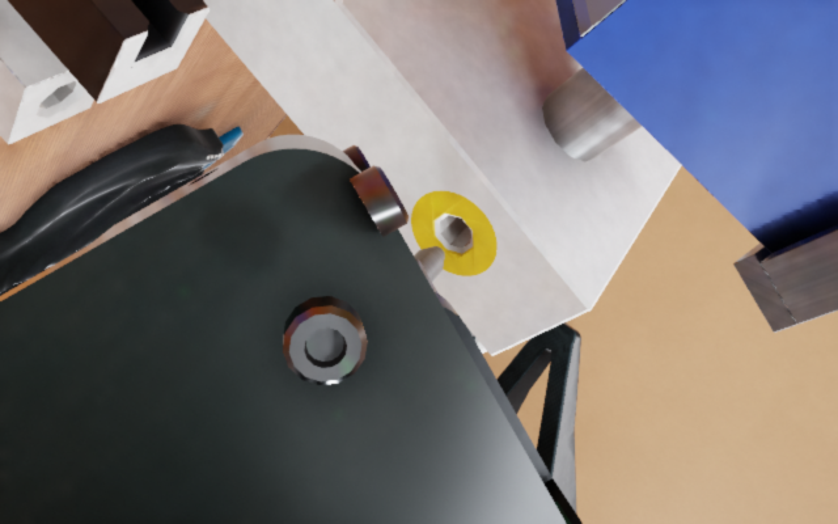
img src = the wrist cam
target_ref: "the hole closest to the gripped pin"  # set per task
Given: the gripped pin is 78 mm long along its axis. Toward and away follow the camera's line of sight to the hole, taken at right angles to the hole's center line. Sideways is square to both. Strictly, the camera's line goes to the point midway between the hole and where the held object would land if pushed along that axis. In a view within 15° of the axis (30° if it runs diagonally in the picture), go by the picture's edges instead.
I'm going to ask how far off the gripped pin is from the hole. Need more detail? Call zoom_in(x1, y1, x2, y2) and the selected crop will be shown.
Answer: zoom_in(380, 150, 520, 290)
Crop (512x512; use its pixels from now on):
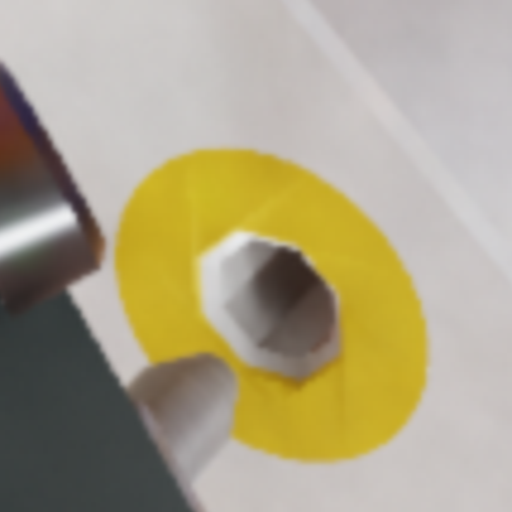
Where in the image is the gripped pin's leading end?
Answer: [213, 376]
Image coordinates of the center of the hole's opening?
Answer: [268, 308]
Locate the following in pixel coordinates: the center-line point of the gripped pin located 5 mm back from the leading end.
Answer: [180, 413]
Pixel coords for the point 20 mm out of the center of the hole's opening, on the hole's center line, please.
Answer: [124, 457]
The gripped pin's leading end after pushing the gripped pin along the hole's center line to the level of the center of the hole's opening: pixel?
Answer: [274, 314]
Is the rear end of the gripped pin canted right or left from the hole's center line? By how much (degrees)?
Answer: right, 1.3°
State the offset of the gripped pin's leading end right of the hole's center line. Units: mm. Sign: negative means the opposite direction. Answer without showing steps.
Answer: 0.5
